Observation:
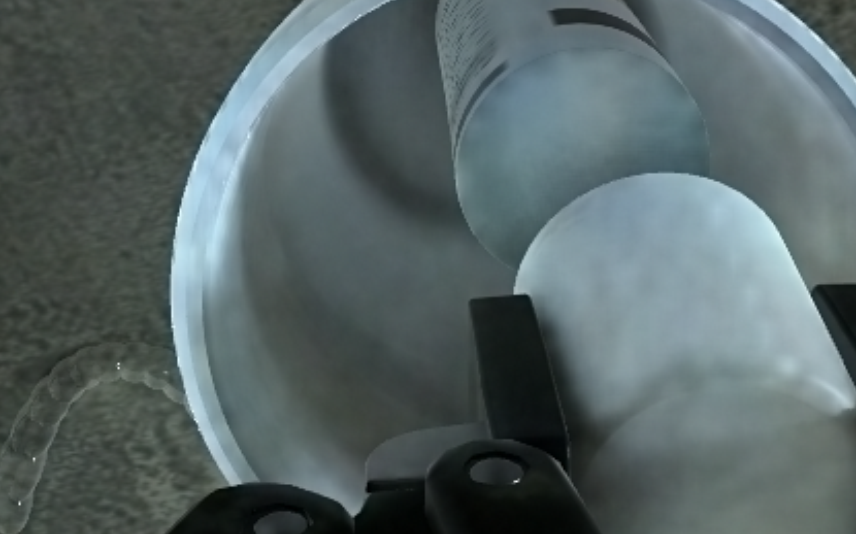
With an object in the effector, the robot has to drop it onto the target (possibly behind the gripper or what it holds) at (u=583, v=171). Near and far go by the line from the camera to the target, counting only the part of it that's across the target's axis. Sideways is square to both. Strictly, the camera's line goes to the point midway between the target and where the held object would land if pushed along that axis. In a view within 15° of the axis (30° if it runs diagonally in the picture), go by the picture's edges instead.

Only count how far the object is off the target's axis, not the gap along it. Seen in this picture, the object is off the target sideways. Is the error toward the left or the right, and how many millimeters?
Toward the right, 2 mm
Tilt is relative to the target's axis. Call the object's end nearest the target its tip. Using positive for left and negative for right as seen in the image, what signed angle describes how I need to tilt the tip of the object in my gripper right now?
2°
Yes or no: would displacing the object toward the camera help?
Yes
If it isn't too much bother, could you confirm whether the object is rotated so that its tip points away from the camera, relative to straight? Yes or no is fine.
No
